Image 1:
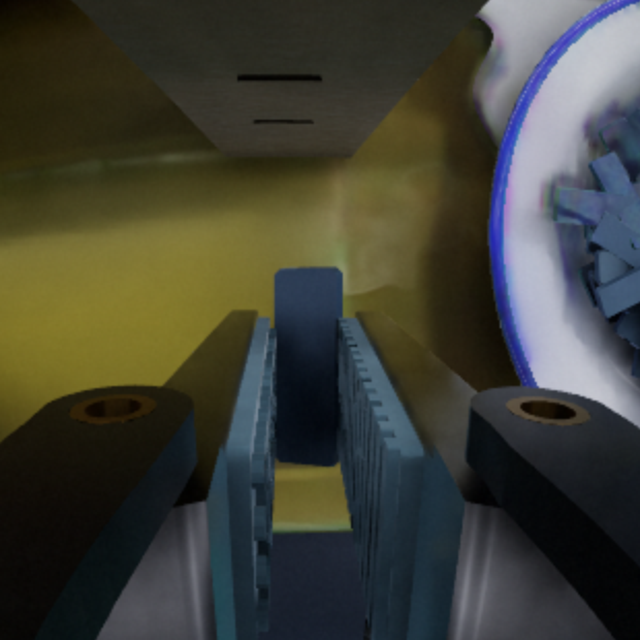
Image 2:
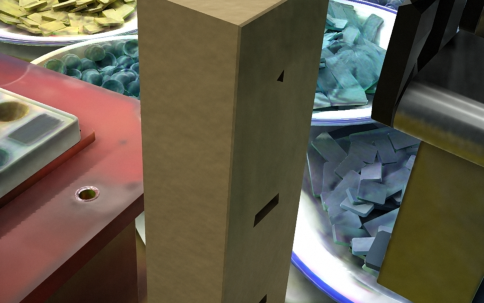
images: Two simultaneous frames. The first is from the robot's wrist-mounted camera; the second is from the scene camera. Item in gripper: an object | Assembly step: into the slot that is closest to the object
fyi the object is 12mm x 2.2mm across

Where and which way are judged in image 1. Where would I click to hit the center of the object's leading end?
[307, 266]
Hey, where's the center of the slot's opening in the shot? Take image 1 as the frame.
[279, 77]
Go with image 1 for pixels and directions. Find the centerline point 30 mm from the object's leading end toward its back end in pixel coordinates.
[306, 440]
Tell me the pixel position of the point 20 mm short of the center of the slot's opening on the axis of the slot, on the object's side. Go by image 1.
[277, 192]
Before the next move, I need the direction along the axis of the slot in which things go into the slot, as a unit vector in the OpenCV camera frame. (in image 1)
[0.01, -0.94, -0.34]
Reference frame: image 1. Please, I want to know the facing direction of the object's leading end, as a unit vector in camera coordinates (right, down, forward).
[0.00, -0.98, -0.22]
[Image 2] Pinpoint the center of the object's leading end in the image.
[370, 246]
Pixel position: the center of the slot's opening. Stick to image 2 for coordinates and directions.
[266, 209]
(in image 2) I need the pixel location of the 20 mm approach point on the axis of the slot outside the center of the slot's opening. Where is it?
[324, 237]
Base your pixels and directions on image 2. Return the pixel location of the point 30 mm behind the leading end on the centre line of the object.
[474, 284]
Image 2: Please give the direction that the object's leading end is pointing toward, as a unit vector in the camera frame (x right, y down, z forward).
[-0.83, -0.27, 0.49]
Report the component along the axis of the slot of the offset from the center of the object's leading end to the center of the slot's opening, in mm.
32.7 mm
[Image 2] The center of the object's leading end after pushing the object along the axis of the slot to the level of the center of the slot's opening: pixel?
[275, 200]
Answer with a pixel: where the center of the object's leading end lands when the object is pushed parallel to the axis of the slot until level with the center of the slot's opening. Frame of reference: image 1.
[309, 78]
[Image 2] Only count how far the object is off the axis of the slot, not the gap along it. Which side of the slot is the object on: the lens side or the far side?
the far side
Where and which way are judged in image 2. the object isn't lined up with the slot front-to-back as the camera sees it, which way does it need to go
forward, toward the camera
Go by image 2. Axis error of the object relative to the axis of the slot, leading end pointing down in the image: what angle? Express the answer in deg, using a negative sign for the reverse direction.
5
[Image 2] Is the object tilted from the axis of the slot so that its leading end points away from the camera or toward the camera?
Away
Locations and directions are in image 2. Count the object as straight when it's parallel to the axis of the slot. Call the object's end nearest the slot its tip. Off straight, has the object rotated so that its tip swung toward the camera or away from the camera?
Away from the camera
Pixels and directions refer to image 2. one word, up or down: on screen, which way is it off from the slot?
up
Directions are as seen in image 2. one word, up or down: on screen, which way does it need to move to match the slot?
down
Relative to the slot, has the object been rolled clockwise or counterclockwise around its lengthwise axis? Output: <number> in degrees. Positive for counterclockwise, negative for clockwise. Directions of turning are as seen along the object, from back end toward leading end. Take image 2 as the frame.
23
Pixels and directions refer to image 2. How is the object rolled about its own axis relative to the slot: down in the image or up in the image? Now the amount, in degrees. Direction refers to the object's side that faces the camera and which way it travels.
Down, 23 degrees
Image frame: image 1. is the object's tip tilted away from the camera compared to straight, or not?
yes
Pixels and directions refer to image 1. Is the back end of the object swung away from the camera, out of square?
No
